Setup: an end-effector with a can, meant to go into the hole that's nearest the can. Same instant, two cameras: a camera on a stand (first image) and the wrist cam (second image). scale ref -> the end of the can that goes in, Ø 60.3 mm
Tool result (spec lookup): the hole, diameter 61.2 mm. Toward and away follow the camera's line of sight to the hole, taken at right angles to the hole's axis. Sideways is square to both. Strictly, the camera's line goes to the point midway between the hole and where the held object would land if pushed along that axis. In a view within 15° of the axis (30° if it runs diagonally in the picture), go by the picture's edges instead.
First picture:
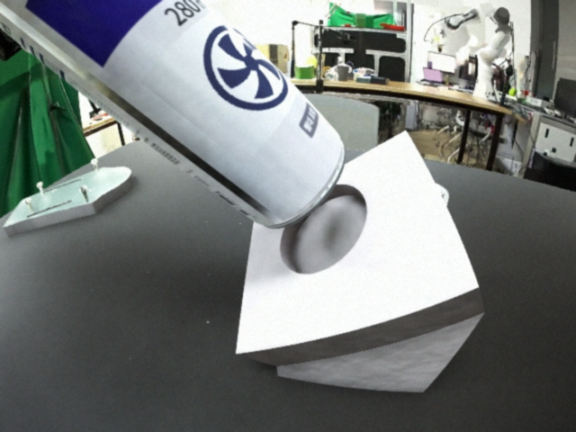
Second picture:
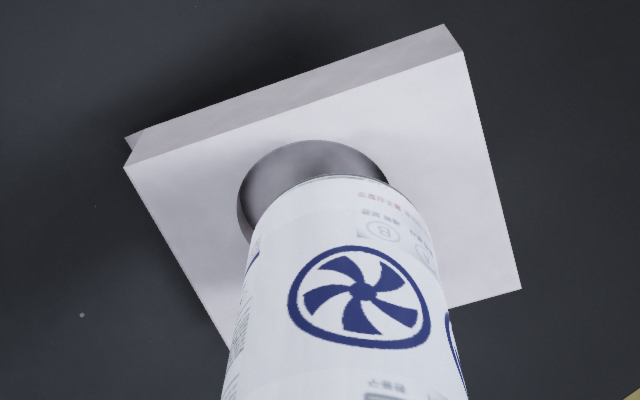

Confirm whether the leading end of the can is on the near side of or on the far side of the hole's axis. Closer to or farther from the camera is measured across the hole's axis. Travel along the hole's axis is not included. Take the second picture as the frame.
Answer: near side
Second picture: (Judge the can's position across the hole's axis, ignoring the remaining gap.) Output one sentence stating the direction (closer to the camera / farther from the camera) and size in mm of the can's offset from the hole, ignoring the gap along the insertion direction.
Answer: The can is 6 mm closer to the camera.
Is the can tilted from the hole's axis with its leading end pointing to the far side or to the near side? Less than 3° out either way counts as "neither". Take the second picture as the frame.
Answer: neither
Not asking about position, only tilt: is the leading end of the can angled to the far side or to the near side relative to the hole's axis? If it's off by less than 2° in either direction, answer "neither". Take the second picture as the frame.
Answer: neither
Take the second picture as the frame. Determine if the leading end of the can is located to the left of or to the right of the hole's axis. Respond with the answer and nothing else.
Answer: right
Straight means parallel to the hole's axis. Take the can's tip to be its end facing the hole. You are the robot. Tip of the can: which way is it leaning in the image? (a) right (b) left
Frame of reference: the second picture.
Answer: a
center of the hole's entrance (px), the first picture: (320, 226)
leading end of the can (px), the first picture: (298, 179)
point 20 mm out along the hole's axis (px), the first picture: (298, 206)
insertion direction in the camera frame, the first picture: [0.64, 0.54, 0.55]
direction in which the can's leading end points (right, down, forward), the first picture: [0.66, 0.52, 0.54]
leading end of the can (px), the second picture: (340, 247)
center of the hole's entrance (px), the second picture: (315, 211)
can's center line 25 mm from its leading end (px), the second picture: (341, 295)
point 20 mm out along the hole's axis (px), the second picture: (315, 240)
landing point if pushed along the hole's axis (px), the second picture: (337, 197)
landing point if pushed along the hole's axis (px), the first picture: (334, 215)
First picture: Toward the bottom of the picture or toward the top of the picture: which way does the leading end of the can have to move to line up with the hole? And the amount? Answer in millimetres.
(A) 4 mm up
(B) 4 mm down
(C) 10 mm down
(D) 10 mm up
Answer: C
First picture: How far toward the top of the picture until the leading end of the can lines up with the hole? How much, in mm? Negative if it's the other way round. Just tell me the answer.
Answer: -10
